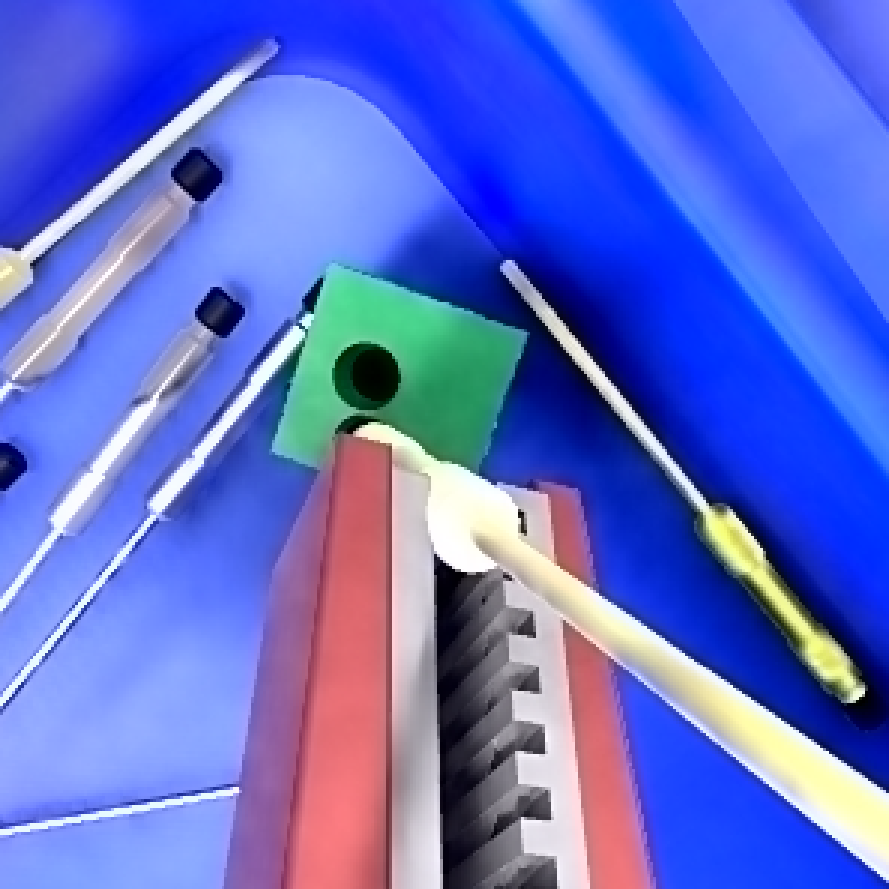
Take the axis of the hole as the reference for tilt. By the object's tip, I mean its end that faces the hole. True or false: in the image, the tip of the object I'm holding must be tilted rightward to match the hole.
True

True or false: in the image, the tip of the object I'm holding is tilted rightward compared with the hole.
False

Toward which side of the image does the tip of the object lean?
Left

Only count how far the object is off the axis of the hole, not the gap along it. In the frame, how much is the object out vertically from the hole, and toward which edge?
7 mm, toward the bottom edge

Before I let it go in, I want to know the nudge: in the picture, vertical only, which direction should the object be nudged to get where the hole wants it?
Up

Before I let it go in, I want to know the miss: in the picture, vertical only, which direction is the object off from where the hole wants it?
Down

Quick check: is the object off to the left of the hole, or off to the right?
It's off to the left.

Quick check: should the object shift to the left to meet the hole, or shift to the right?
It should shift to the right.

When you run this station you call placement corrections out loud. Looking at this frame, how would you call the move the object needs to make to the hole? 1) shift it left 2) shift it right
2

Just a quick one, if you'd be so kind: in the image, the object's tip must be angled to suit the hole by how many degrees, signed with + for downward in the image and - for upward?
+3.9°

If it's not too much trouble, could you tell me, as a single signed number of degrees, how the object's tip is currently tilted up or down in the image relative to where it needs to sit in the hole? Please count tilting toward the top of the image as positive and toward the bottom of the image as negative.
+3.9°
